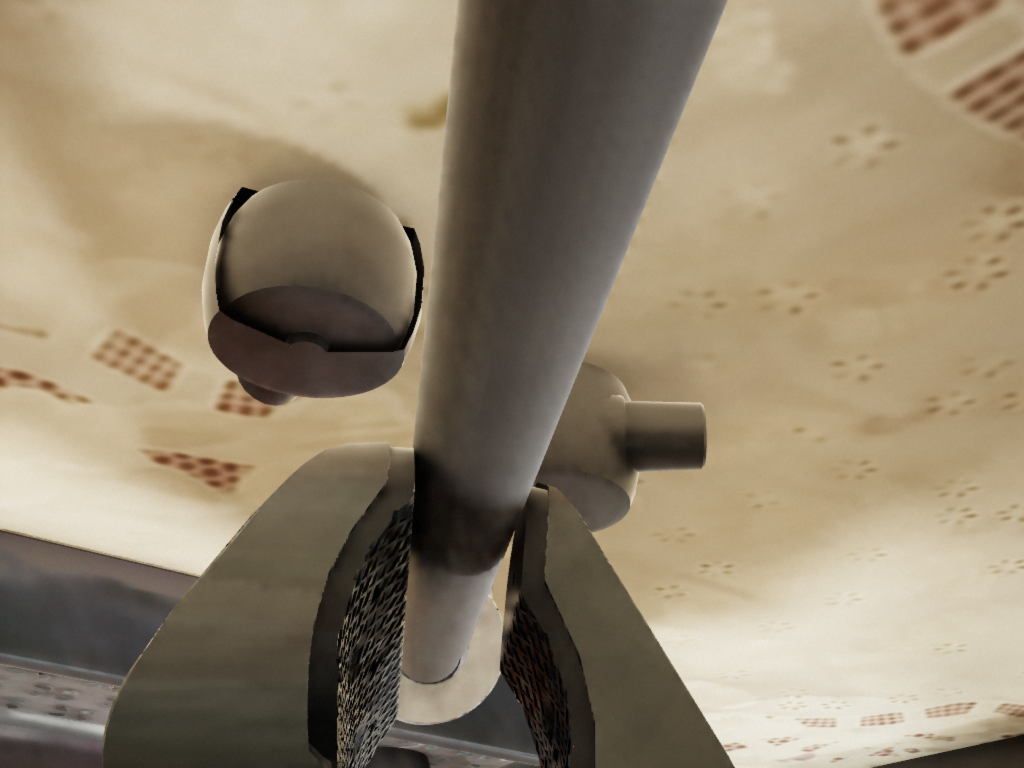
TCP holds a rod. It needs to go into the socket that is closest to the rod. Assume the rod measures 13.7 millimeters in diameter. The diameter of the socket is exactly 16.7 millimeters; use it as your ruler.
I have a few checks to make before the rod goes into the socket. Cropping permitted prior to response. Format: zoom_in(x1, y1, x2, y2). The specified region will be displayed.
zoom_in(350, 520, 560, 730)
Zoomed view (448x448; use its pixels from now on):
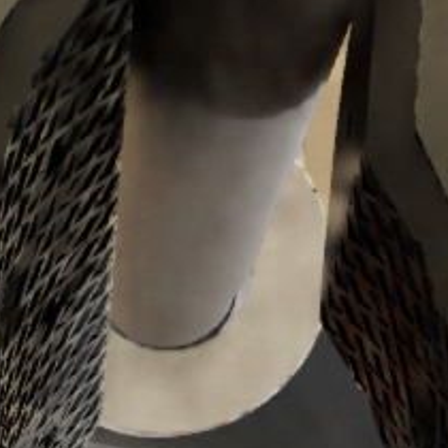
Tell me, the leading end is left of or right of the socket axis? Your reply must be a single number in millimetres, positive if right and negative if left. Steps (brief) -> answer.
Leading end at (166, 276), socket at (168, 263)
Gap along the axis ≈ 19.7 mm
Pushed straight in, it lands at (161, 289)
Its miss has a component of 7.1 px left
Scale that way ≈ 10.21 px/mm
Offset = 7.1 / 10.21 = 0.7 mm
Final answer: -0.7
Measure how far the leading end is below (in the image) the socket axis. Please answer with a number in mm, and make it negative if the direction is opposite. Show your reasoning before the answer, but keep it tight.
Leading end at (166, 276), socket at (168, 263)
Gap along the axis ≈ 19.7 mm
Pushed straight in, it lands at (161, 289)
Its miss has a component of 26.3 px down in the image
Scale that way ≈ 10.42 px/mm
Offset = 26.3 / 10.42 = 2.5 mm
Final answer: 2.5
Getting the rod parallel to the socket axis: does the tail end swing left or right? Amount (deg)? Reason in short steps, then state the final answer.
Leading end at (166, 276)
50 mm back along its center line: (199, 144)
If it were straight, that would be at (186, 231)
The difference has a component of 11.9 px right
At about 13.91 px/mm, that's 11.9 / 13.91 = 0.9 mm
Its tail end leans asin(0.9 / 50) = 1° that way, so its leading end points left
Final answer: left, 1 degree
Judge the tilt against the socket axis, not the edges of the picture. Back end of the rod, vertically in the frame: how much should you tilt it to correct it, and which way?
7°, down
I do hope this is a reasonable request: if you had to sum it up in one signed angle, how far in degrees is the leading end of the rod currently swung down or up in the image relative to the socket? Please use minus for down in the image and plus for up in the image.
-7°
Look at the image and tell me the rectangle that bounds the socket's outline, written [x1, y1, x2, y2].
[83, 177, 253, 350]
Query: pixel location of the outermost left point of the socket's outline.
(83, 262)
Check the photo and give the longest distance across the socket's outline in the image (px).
174 px
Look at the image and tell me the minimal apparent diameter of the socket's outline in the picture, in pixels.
169 px
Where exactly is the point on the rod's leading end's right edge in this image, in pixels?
(237, 277)
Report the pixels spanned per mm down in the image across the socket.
10.4
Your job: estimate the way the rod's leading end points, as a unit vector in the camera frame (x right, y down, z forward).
[-0.11, 0.40, 0.91]
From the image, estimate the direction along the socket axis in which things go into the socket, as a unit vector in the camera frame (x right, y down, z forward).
[-0.10, 0.28, 0.96]
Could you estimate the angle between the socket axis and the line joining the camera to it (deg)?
4 degrees
